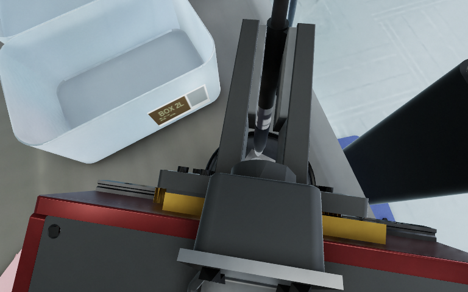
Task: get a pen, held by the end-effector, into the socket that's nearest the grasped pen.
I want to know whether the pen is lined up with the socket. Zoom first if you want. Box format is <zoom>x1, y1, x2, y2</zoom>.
<zoom>210, 90, 310, 190</zoom>
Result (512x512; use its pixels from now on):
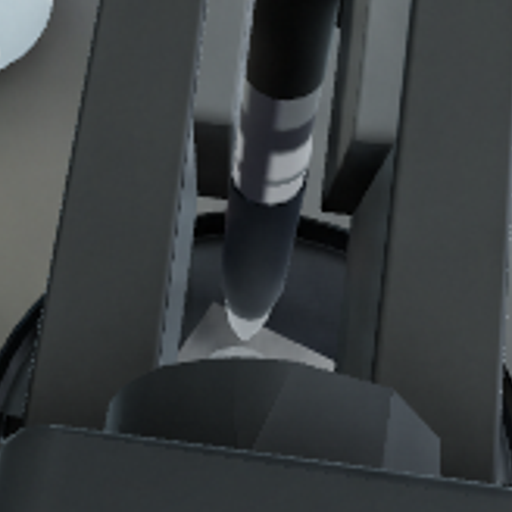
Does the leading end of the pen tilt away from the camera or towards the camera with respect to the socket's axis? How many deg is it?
away, 7°
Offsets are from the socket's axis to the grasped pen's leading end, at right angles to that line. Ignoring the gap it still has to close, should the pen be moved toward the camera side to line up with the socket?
Yes
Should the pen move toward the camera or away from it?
toward
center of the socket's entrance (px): [238, 384]
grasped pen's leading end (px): [244, 333]
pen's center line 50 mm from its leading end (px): [267, 182]
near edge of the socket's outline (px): [233, 422]
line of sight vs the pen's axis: 26°
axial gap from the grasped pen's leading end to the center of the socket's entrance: 8 mm
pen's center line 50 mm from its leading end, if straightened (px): [271, 146]
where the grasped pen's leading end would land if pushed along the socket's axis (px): [241, 356]
